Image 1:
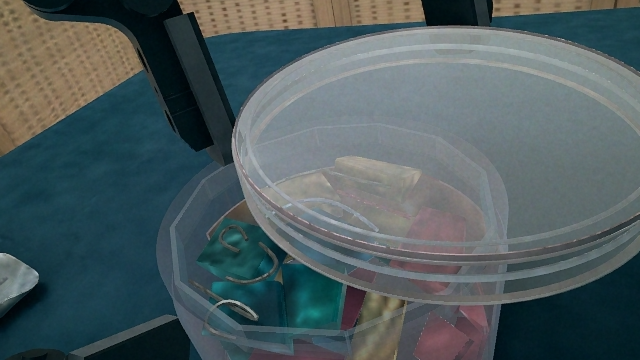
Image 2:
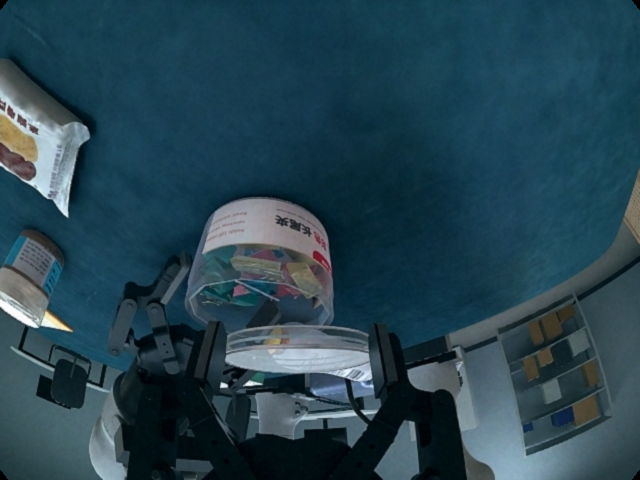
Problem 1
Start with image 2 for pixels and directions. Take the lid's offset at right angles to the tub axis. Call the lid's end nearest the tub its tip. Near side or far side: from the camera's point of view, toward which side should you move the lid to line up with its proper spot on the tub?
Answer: Near side

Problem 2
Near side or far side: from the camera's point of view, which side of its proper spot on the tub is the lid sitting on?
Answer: Far side

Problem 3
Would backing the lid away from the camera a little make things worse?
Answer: Yes

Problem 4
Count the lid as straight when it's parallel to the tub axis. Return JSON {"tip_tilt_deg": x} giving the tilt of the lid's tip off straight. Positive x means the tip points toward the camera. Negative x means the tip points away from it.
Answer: {"tip_tilt_deg": 4.7}

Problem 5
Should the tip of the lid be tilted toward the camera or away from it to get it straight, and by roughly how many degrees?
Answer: Away from the camera, 4.7°

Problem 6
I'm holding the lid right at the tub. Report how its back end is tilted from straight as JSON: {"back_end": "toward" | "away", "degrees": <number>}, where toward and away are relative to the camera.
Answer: {"back_end": "away", "degrees": 4.7}

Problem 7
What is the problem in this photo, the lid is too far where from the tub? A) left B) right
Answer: B

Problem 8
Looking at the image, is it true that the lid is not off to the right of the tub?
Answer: No

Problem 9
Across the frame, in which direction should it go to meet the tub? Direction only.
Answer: left
